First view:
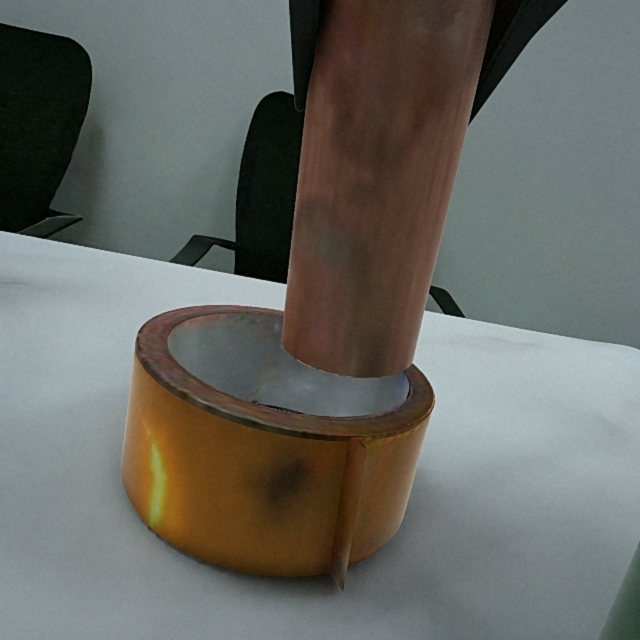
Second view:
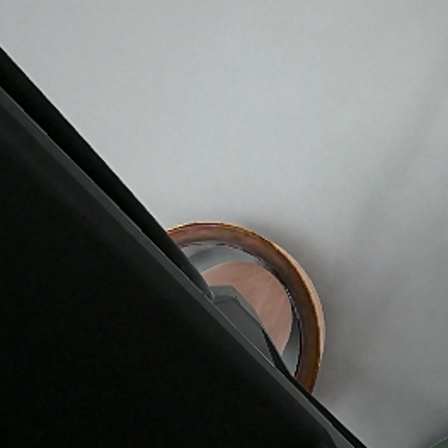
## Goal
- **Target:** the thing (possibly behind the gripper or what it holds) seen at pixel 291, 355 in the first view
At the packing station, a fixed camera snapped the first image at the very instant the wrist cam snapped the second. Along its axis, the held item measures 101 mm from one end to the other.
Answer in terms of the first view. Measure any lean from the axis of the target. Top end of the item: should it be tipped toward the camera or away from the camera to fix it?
away
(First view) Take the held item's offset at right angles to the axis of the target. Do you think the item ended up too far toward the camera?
No
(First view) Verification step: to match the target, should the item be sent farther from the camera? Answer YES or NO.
NO
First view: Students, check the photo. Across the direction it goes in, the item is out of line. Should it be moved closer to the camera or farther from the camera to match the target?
Closer
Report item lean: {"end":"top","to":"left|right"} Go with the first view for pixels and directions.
{"end":"top","to":"left"}
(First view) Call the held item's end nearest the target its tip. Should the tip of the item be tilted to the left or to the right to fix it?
The tip should be tilted to the left.
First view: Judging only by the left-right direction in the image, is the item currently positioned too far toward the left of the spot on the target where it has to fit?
No
